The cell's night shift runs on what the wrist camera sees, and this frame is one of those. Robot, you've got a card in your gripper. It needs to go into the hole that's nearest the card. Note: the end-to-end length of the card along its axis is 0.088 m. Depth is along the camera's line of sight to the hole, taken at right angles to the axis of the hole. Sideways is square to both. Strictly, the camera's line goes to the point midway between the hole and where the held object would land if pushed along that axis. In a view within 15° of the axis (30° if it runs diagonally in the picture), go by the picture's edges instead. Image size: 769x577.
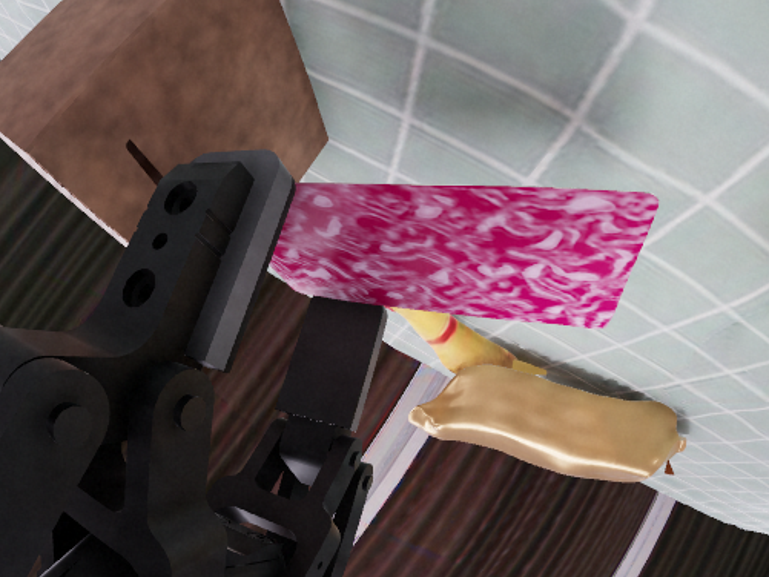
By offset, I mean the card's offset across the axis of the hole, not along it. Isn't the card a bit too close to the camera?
Yes
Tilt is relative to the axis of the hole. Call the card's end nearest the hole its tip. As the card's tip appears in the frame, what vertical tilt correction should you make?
Tip tilted up
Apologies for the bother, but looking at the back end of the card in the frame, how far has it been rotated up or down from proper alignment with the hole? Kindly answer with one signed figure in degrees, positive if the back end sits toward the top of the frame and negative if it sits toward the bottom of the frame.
+18.3°
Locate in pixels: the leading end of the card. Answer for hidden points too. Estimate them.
(250,247)
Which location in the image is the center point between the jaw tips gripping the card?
(306,255)
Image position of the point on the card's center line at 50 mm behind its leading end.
(451,268)
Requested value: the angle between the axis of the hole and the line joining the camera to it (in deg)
48.1°
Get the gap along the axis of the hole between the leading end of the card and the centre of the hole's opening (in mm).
33 mm
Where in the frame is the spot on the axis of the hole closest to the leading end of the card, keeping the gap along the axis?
(263,249)
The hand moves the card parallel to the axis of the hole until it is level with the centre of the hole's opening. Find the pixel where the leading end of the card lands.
(166,199)
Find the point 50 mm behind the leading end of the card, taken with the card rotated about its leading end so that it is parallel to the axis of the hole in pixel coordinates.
(429,343)
